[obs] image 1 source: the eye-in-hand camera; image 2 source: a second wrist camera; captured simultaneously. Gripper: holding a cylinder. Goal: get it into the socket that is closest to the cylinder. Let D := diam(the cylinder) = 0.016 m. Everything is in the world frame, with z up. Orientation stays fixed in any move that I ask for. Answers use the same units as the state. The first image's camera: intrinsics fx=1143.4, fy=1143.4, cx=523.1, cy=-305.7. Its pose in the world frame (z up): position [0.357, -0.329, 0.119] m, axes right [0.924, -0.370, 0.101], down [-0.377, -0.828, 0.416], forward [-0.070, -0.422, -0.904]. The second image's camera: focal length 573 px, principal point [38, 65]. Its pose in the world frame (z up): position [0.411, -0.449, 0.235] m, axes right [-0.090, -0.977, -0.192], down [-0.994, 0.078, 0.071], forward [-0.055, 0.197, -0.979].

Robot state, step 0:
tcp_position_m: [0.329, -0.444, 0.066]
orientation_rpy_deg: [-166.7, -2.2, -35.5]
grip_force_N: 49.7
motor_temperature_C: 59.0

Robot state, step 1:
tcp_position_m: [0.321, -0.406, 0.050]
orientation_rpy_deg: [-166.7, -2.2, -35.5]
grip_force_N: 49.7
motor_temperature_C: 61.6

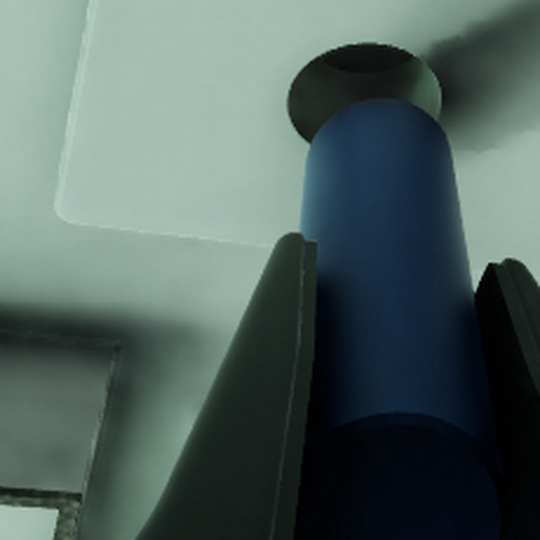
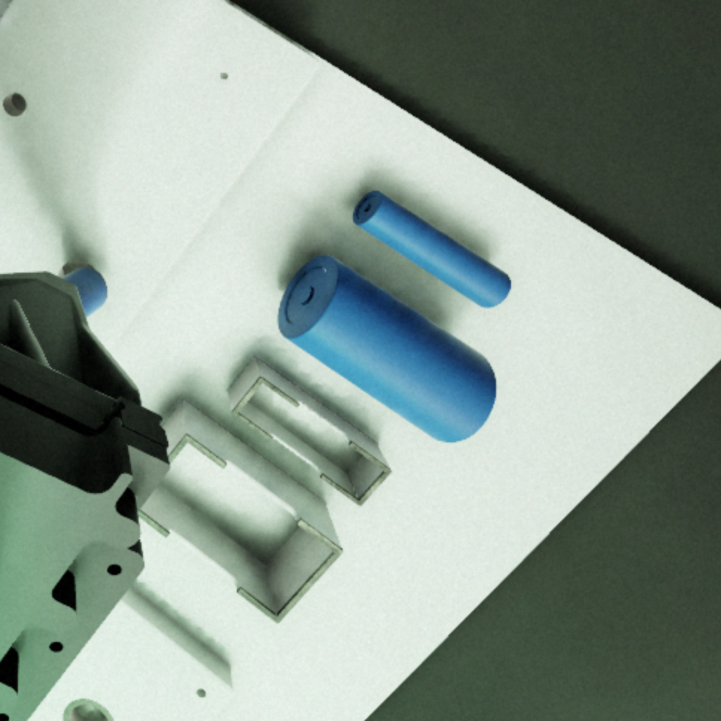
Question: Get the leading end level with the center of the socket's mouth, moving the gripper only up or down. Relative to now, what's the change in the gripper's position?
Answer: [0.000, 0.000, -0.005]

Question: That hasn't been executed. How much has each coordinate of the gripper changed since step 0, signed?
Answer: [-0.008, 0.038, -0.016]

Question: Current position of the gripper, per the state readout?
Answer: [0.321, -0.406, 0.050]
